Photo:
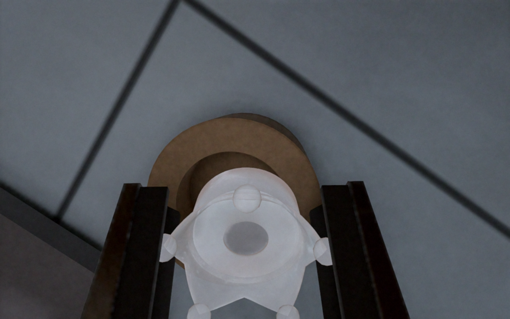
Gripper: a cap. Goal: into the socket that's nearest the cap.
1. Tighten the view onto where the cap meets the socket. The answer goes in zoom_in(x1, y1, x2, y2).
zoom_in(130, 39, 410, 319)
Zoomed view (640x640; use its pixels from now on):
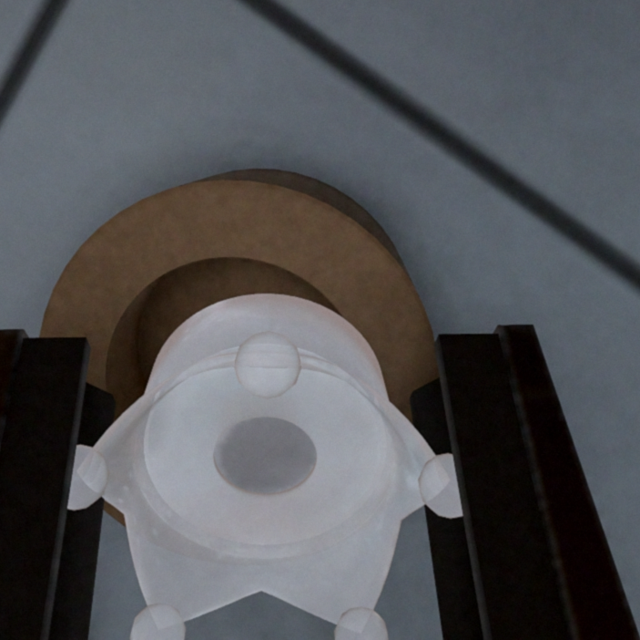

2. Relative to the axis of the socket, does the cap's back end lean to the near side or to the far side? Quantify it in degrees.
Far side, 9.5°

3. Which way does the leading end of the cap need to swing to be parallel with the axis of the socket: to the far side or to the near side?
Far side

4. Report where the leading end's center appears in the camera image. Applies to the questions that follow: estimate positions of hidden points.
(267, 399)

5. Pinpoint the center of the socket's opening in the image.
(233, 385)

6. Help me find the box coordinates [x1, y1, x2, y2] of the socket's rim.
[105, 257, 363, 504]

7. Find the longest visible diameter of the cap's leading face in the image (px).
234 px

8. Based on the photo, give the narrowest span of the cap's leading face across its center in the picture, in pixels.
197 px

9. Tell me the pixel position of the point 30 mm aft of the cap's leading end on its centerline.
(262, 536)

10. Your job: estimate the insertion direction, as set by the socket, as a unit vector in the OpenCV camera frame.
[0.08, -0.20, 0.98]

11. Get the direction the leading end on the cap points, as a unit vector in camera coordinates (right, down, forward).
[-0.01, -0.40, 0.92]

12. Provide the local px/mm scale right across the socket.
5.8

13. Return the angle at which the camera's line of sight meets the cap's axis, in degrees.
34.0°

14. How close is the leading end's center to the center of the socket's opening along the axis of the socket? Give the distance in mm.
5.0 mm

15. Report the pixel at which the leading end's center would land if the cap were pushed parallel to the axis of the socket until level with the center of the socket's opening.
(270, 387)

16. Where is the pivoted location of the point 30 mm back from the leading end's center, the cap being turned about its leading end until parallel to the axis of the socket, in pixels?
(239, 493)
